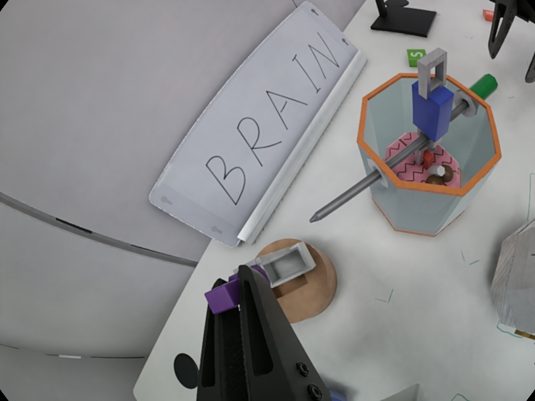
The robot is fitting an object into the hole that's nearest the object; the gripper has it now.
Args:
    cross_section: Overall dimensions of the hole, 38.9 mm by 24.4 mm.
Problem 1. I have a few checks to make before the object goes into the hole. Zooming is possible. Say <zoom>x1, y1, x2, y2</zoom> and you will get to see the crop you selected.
<zoom>150, 110, 380, 340</zoom>
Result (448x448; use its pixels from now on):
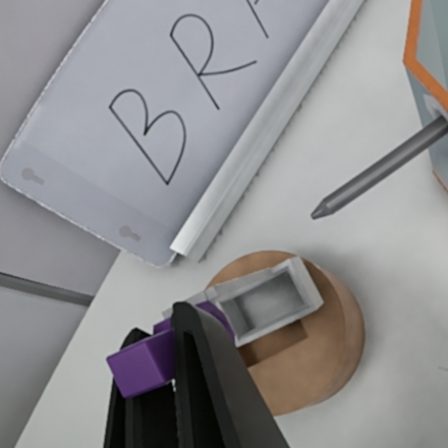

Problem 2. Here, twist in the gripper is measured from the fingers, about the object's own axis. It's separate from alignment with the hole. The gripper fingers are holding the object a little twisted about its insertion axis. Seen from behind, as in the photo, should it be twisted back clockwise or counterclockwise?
Counterclockwise

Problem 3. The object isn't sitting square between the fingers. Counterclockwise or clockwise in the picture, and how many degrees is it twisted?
Clockwise, 5°

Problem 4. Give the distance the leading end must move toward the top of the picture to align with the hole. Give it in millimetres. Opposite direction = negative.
-16.4

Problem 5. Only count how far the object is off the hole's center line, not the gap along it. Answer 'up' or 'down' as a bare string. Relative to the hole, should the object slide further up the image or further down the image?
down

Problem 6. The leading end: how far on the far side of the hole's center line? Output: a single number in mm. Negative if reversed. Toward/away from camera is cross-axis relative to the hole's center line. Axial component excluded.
-7.0

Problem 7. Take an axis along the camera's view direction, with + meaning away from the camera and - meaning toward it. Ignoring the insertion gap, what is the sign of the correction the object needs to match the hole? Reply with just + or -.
+
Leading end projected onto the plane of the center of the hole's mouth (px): (282, 300)
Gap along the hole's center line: 9.6 mm
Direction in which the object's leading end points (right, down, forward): [0.39, 0.10, 0.92]

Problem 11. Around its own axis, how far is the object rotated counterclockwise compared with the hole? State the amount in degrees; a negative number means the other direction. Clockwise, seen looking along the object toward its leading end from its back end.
-3

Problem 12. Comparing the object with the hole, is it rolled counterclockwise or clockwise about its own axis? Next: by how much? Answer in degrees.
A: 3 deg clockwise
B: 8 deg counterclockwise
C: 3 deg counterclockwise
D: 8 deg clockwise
A
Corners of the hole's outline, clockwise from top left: (219, 328), (286, 290), (308, 337), (237, 373)

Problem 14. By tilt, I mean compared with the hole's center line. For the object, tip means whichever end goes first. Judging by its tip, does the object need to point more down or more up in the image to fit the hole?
down
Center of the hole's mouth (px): (261, 332)

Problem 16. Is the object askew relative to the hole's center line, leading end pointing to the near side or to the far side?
Far side

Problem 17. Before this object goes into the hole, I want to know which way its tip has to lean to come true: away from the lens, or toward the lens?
Toward the lens
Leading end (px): (273, 298)
